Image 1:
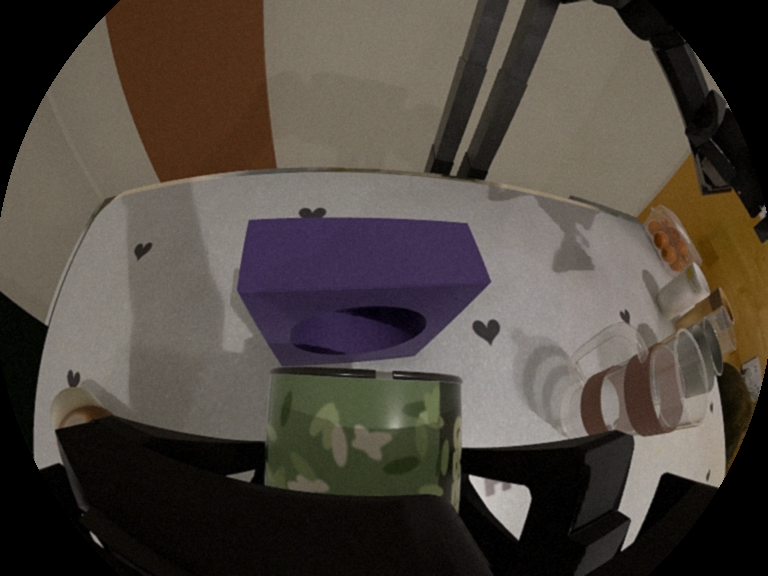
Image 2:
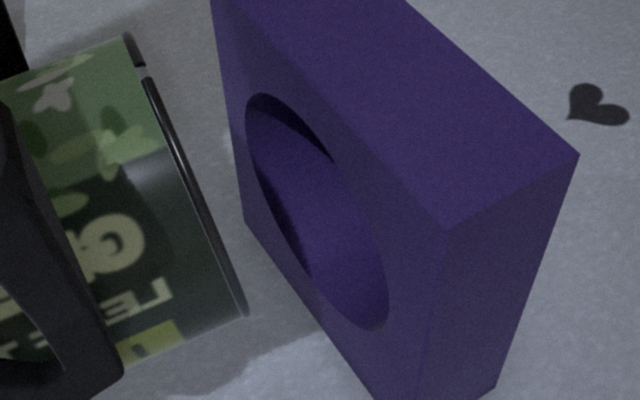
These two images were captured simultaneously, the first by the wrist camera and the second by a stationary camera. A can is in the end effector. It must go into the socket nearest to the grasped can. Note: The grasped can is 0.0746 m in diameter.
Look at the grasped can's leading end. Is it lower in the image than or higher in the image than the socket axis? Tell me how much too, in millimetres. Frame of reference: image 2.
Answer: Higher, 23.1 mm
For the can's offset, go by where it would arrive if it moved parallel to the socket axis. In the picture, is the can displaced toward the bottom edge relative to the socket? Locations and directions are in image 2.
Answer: No
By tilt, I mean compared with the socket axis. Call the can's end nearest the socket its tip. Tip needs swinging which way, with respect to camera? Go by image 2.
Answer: Away from the camera.
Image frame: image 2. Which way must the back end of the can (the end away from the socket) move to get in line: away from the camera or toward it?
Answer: Toward it
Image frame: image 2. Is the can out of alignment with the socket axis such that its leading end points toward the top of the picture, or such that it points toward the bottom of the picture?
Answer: Down
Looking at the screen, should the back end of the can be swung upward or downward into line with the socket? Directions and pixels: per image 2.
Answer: downward
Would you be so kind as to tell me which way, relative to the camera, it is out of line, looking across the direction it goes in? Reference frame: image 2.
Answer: Toward the camera
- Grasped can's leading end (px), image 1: (365, 379)
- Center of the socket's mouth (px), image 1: (358, 335)
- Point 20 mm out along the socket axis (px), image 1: (362, 371)
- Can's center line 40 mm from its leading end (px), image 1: (362, 478)
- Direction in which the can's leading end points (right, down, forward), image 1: [0.03, -0.91, 0.41]
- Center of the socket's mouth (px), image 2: (310, 214)
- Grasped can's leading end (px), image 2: (192, 174)
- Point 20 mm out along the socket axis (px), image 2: (249, 246)
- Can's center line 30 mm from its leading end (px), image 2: (73, 223)
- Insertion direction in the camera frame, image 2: [0.84, -0.44, 0.32]
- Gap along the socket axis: 30.0 mm
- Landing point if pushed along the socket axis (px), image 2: (298, 124)
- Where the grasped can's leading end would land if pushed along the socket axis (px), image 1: (356, 310)
